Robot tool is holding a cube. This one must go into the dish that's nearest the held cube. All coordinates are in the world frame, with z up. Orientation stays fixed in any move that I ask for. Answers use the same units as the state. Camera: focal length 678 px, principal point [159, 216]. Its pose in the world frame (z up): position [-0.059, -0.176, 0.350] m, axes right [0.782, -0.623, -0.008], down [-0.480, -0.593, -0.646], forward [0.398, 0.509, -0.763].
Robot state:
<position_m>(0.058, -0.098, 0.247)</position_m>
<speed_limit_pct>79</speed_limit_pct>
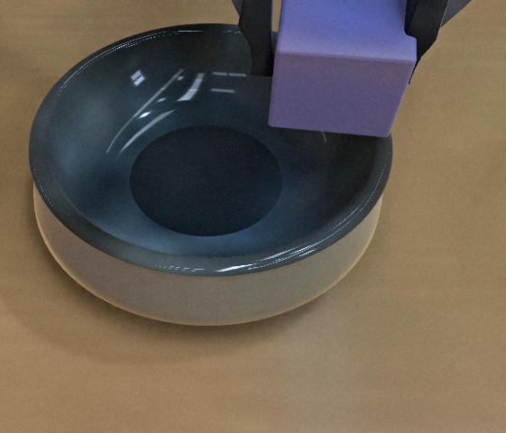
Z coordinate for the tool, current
0.247

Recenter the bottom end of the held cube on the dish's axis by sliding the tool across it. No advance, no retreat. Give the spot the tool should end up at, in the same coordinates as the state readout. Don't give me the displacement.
(0.029, -0.083, 0.247)

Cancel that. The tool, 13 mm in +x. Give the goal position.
(0.071, -0.098, 0.247)

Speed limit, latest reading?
79%
